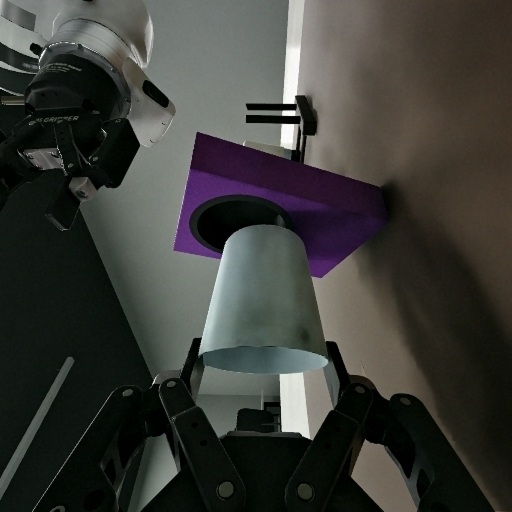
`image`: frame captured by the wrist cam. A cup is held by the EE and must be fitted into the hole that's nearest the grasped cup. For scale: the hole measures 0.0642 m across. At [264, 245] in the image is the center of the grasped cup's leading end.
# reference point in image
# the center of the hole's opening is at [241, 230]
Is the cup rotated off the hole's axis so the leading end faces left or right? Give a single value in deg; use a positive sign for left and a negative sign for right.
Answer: -0.8
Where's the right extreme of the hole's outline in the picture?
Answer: [285, 231]
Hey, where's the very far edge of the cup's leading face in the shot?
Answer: [263, 263]
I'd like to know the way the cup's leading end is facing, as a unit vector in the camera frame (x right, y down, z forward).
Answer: [0.03, -0.85, 0.52]
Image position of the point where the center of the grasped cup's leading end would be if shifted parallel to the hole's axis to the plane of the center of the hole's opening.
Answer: [264, 236]
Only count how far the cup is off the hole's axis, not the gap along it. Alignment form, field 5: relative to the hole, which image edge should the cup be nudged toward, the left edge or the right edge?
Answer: Left edge
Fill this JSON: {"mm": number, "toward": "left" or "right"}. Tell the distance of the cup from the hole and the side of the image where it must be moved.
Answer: {"mm": 17.2, "toward": "left"}
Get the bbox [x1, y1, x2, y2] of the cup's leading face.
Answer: [228, 222, 301, 263]
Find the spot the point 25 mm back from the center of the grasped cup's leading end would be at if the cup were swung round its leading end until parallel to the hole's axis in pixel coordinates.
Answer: [264, 275]
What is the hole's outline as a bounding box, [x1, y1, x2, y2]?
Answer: [197, 200, 285, 253]
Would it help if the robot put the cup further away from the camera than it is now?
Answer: No
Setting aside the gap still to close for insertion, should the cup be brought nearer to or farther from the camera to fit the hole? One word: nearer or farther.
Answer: nearer
